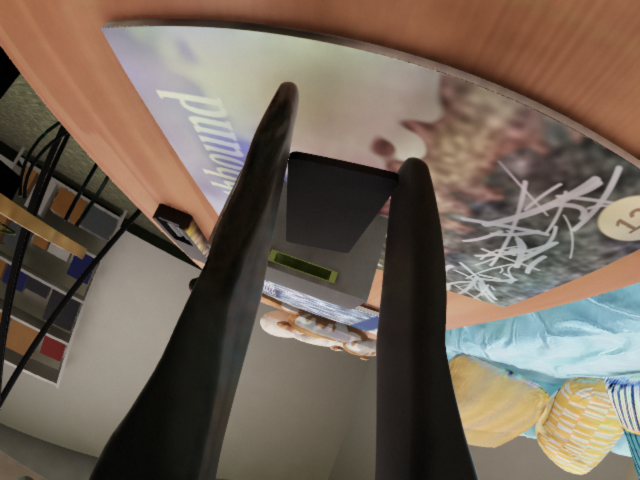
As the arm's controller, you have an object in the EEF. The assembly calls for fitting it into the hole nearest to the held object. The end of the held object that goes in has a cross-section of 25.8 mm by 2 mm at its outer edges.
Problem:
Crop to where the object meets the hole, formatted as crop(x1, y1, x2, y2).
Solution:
crop(200, 100, 410, 310)
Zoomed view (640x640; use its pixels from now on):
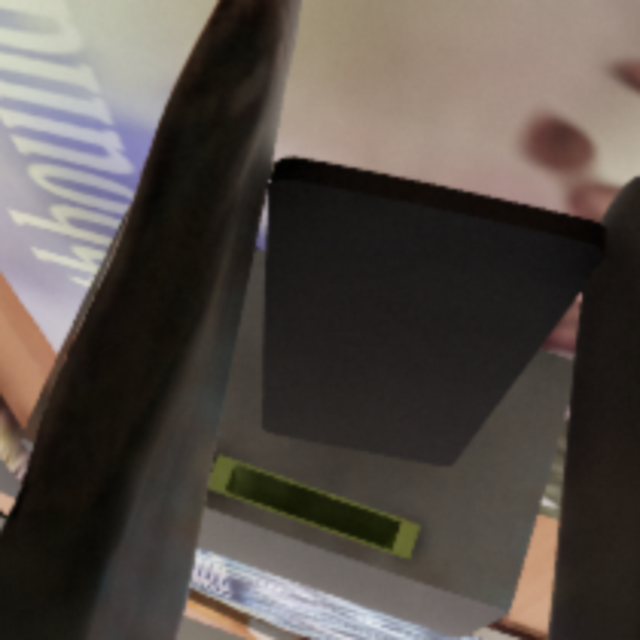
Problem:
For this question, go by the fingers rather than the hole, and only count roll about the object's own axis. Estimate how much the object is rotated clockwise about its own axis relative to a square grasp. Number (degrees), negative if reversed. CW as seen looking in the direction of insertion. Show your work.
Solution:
Across its leading end, its midline runs from (265, 426) to (451, 461)
Square in the fingers, that would run from (265, 425) to (451, 461)
So it's rolled about 0°
Answer: 0
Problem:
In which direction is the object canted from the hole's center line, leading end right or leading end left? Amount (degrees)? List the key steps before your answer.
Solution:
Leading end at (358, 443)
50 mm back along its center line: (412, 292)
If it were straight, that would be at (420, 279)
The difference has a component of 8.3 px left
At about 11.26 px/mm, that's 8.3 / 11.26 = 0.7 mm
Its back end leans asin(0.7 / 50) = 1° that way, so its leading end points right
Answer: Right, 1°
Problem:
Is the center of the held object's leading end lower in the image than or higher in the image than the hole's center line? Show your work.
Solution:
Leading end at (358, 443), hole at (313, 506)
Gap along the axis ≈ 30.8 mm
Pushed straight in, it lands at (338, 498)
Its miss has a component of 9.2 px up in the image
Scale that way ≈ 5.97 px/mm
Offset = 9.2 / 5.97 = 1.5 mm
Answer: Higher
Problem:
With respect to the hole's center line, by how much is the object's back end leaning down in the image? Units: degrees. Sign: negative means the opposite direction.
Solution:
+1
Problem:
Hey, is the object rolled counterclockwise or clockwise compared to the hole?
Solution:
Counterclockwise
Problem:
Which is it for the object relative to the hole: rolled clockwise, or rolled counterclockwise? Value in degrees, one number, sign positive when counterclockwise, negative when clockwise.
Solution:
+9
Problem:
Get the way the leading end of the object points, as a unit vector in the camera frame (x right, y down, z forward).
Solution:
[-0.10, 0.28, 0.95]
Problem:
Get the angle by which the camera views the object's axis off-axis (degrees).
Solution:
16°
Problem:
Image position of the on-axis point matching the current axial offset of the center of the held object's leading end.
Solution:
(328, 453)
